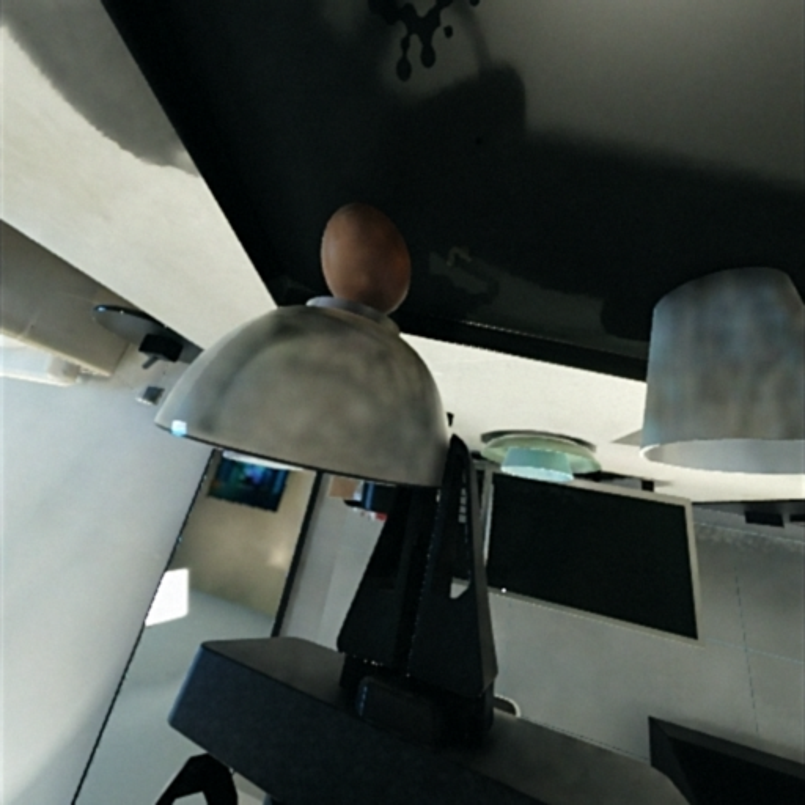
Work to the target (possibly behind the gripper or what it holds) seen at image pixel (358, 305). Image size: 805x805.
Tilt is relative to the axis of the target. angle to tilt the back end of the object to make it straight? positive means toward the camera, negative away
+9°
